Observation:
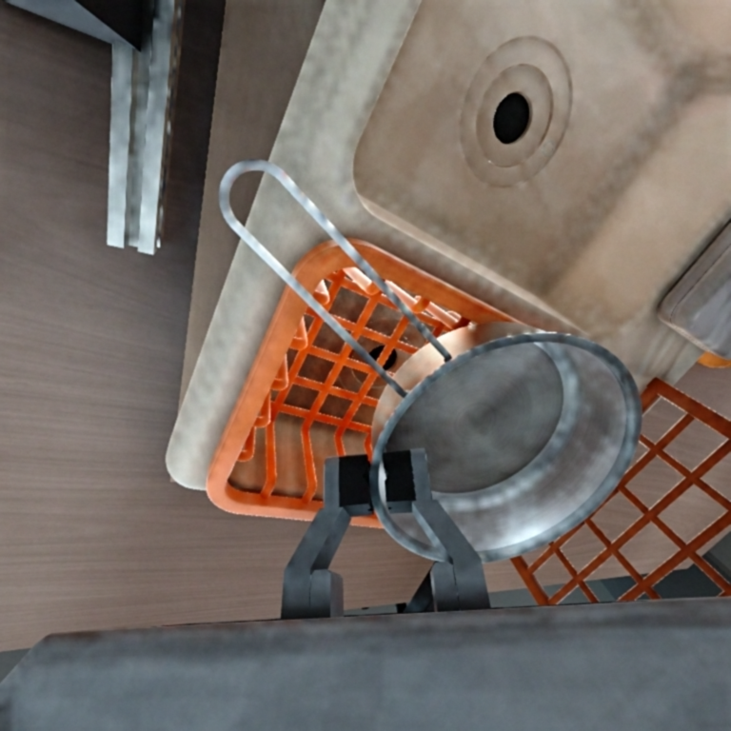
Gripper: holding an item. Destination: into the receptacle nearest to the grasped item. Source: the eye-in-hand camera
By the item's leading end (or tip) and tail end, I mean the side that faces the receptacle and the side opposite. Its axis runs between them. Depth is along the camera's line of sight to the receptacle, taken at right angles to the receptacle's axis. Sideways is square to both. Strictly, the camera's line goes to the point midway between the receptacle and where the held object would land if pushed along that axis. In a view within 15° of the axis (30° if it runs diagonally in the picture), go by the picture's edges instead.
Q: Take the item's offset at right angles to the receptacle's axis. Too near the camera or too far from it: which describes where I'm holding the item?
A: Too near the camera.
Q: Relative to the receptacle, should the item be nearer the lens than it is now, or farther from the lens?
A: Farther
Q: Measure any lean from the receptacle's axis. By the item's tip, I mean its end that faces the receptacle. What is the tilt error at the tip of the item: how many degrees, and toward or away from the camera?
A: 9.3° away from the camera
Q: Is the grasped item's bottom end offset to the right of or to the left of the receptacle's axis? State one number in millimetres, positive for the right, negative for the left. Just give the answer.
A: +21.3
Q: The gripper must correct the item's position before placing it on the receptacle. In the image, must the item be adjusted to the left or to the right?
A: To the left
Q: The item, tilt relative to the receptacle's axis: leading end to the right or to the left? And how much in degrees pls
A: Right, 1.7°
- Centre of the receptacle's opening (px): (426, 437)
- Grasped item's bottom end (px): (474, 420)
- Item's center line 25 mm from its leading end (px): (503, 459)
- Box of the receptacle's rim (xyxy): [216, 253, 605, 531]
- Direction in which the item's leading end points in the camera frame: [-0.15, -0.42, 0.90]
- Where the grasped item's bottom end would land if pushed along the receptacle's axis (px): (464, 408)
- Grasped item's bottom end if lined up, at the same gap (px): (434, 451)
